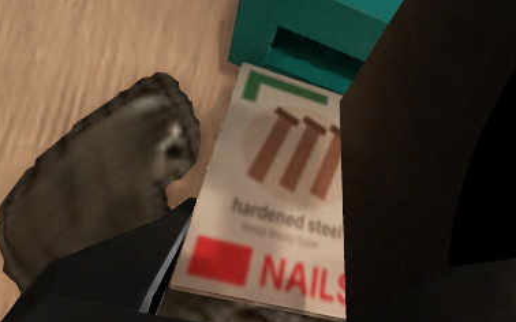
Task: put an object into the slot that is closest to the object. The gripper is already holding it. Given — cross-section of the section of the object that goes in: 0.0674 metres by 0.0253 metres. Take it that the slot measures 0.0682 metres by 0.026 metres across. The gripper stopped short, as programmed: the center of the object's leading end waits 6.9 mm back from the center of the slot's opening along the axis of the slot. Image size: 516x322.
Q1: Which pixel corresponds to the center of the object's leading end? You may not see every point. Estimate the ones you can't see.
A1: (303, 97)
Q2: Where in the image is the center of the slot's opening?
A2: (339, 73)
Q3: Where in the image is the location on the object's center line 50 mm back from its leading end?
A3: (285, 194)
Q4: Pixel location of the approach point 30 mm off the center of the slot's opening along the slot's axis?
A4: (326, 126)
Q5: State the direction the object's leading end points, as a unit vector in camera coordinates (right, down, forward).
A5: [0.15, -0.84, 0.52]
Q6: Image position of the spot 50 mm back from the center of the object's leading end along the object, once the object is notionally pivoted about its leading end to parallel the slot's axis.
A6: (275, 191)
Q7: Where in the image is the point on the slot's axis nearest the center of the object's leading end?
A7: (336, 84)
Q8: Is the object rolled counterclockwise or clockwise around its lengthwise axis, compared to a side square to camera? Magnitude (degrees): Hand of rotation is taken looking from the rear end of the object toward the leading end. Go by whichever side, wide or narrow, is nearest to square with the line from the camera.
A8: clockwise, 13 degrees
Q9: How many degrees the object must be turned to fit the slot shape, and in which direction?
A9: 2° counterclockwise
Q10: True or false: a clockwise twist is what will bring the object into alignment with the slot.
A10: False
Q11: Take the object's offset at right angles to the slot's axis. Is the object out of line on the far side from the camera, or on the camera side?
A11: On the far side from the camera, 17 mm.
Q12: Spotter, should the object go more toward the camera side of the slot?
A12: Yes
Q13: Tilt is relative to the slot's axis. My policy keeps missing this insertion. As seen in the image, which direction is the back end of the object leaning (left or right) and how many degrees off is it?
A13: Right, 5 degrees
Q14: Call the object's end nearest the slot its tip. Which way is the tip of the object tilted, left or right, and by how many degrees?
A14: Left, 5 degrees
